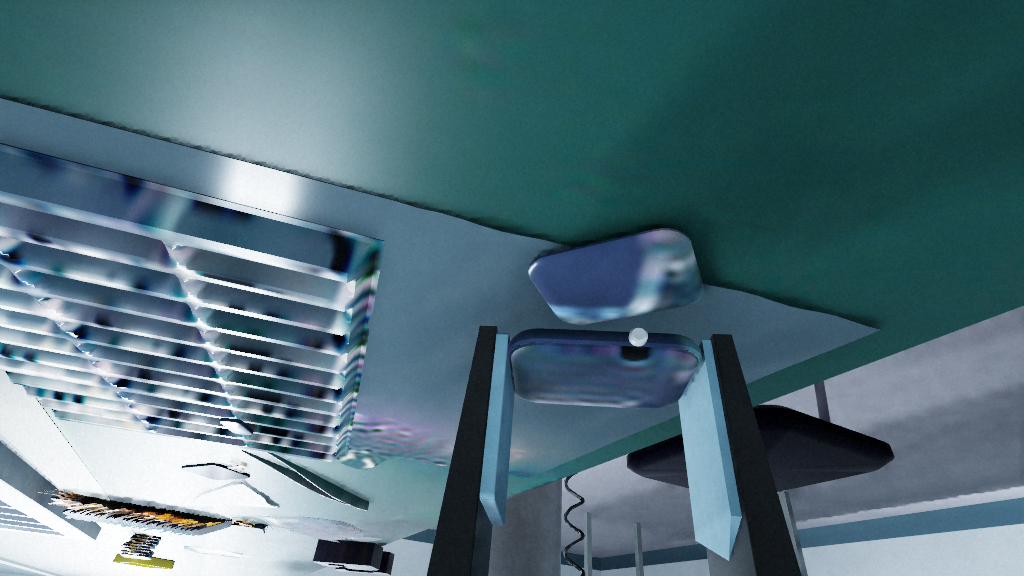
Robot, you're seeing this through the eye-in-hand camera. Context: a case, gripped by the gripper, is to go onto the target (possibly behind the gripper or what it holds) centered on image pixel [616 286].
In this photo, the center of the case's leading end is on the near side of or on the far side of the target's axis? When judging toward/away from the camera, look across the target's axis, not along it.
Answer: near side

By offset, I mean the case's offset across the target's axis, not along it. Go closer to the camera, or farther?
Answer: Farther.

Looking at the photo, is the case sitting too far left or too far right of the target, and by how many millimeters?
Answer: Too far left, 5.5 mm

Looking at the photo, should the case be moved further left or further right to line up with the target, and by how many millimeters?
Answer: Further right, 5.5 mm

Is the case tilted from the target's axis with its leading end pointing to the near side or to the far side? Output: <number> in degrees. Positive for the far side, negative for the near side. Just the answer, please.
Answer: -1

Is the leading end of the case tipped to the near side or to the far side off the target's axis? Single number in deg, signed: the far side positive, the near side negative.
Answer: -1
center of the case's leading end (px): [599, 358]
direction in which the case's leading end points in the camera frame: [0.08, -0.82, 0.57]
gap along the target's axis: 28.0 mm
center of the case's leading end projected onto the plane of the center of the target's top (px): [596, 270]
